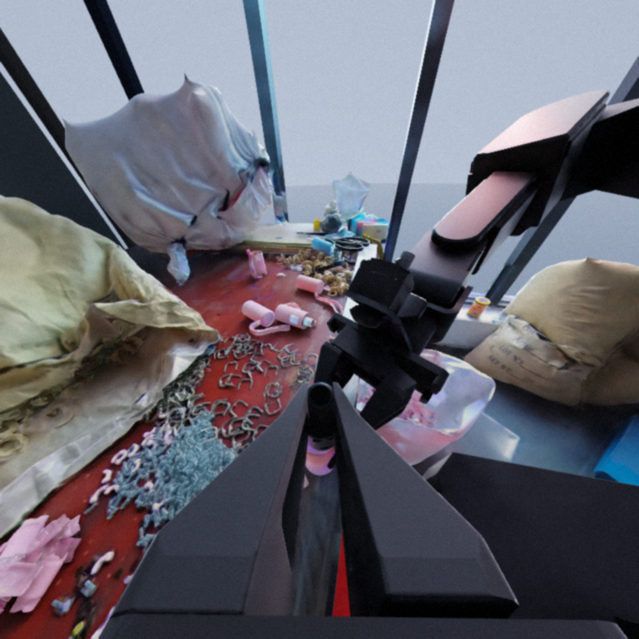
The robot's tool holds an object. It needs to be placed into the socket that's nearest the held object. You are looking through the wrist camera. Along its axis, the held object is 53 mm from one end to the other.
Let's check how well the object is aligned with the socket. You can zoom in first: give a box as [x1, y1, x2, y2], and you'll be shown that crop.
[260, 340, 400, 480]
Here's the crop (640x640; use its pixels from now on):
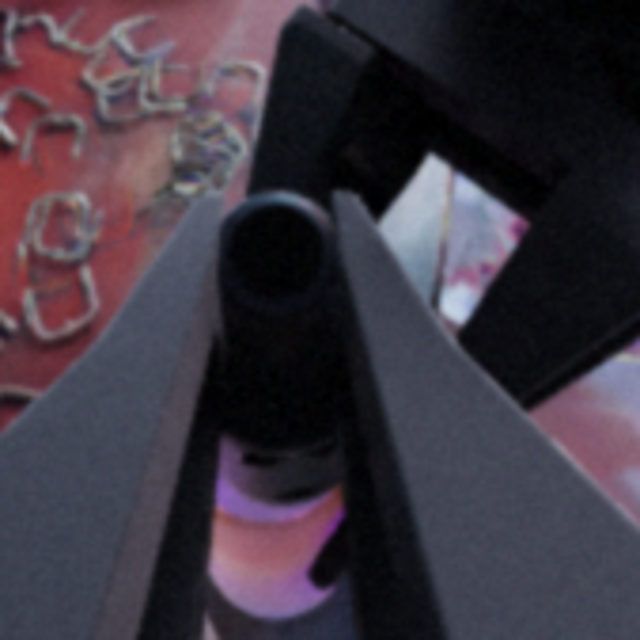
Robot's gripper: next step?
Swing the object's tail end 4° away from the camera, pivoting on its bottom. Shift the object 2.5 mm left and 0.8 mm away from the camera. Then push it straight in.
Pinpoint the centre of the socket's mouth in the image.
(267, 416)
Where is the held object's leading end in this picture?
(282, 400)
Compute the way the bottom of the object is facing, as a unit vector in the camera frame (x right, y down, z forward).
[0.02, 0.72, 0.70]
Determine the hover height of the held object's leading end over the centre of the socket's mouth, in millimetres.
8.4 mm
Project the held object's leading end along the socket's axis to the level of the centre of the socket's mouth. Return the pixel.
(283, 420)
